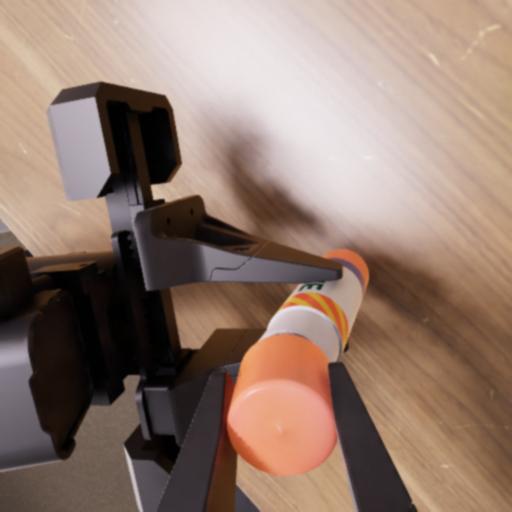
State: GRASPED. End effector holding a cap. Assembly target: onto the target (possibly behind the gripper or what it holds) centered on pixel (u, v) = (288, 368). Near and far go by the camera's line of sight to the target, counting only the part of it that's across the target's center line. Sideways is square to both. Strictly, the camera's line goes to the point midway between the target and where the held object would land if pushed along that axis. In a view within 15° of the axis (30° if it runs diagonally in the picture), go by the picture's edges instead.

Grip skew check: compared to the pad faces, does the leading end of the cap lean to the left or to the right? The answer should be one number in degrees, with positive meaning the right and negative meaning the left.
0
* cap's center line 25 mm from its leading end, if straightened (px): (256, 429)
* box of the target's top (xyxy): [251, 330, 328, 403]
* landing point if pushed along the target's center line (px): (290, 368)
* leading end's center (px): (285, 376)
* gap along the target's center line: 4.8 mm
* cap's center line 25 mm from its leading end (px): (281, 432)
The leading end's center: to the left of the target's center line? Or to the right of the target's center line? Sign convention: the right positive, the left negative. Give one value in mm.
0.4
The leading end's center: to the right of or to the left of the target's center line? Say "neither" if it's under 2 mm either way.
neither
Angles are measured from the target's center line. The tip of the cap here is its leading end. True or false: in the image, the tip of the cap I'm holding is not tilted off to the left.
False
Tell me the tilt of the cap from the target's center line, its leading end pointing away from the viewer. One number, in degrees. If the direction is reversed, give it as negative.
7
